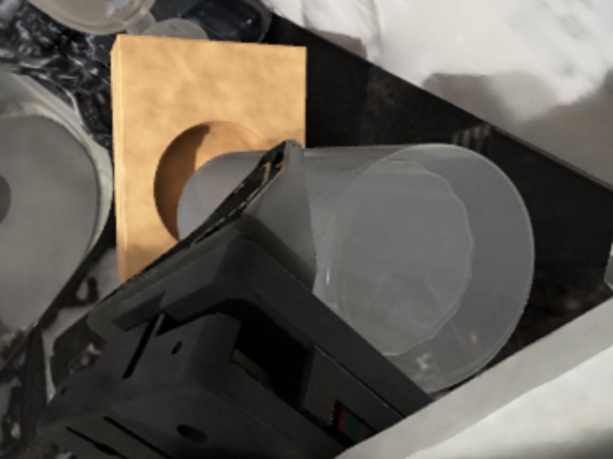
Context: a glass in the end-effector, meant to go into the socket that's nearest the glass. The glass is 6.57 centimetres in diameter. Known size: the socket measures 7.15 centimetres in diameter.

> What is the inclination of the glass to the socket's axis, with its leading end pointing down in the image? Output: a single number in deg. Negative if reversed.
-1
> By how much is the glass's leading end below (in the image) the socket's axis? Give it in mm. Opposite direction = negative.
13
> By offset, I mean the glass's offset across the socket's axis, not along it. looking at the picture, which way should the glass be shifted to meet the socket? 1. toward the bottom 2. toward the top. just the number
2
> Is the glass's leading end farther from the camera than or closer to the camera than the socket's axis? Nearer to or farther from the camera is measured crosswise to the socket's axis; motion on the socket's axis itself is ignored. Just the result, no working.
farther
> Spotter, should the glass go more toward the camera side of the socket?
Yes
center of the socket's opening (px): (220, 189)
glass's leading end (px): (240, 217)
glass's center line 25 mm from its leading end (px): (258, 222)
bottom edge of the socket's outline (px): (210, 255)
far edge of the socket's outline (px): (281, 199)
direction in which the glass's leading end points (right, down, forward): [-0.28, -0.14, 0.95]
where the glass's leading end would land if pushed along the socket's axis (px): (229, 214)
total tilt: 1°
